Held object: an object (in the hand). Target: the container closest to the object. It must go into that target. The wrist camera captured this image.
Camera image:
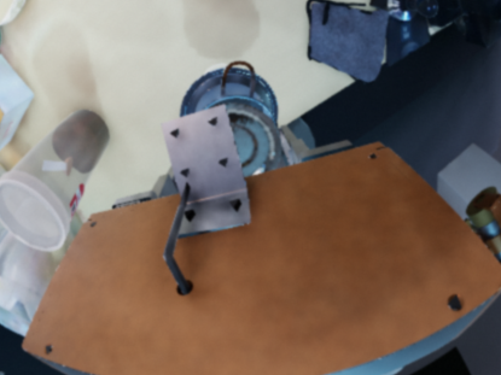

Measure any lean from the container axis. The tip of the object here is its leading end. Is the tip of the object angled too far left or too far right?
Too far right
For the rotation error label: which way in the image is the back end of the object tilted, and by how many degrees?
Left, 6°
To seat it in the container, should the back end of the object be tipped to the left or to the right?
right
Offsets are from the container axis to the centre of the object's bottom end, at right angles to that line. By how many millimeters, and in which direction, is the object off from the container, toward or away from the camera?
3.0 mm away from the camera
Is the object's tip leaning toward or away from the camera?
It's leaning away from the camera.
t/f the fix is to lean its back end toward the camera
false
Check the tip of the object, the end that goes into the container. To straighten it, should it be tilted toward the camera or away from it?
Toward the camera
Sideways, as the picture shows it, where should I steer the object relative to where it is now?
Further right
